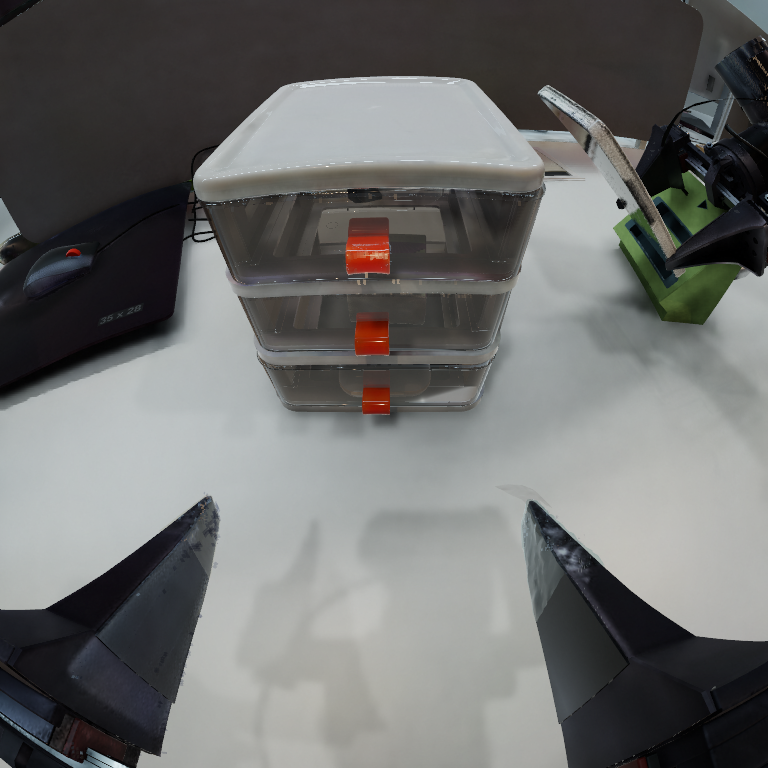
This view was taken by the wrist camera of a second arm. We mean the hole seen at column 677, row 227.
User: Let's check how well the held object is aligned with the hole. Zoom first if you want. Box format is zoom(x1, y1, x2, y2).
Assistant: zoom(420, 50, 740, 370)
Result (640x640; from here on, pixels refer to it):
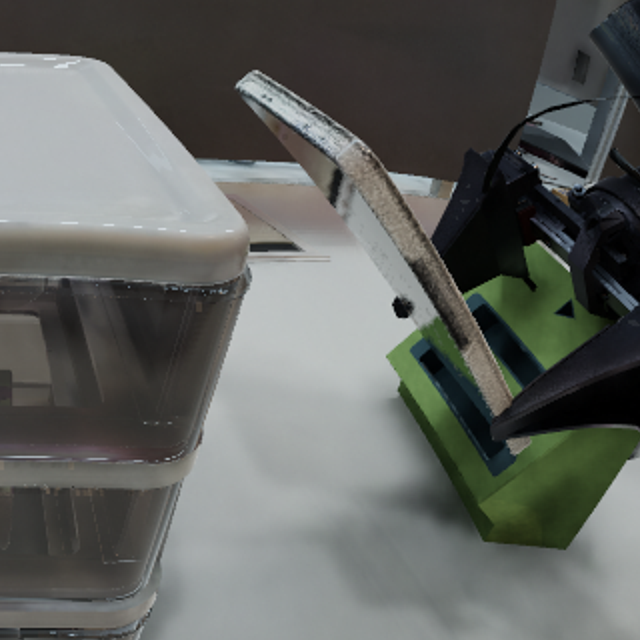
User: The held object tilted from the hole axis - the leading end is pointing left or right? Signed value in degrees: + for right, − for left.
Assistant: -7
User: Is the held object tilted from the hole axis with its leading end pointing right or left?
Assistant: Left
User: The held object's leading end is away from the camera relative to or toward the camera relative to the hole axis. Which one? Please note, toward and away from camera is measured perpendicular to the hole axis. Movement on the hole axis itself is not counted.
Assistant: Toward
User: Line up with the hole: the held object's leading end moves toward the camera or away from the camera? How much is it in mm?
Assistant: Away, 25.6 mm
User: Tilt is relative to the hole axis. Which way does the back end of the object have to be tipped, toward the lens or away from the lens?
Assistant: Away from the lens
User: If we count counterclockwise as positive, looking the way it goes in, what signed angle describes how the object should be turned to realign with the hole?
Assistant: -2°
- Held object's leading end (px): (479, 392)
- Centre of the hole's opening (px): (514, 354)
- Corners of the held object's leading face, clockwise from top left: (431, 349), (447, 337), (531, 443), (512, 456)
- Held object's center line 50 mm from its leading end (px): (441, 324)
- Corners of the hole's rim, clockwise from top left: (467, 316), (484, 302), (566, 399), (545, 415)
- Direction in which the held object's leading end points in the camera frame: [0.79, 0.27, 0.55]
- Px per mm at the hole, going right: 1.9
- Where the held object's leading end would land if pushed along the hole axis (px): (499, 419)
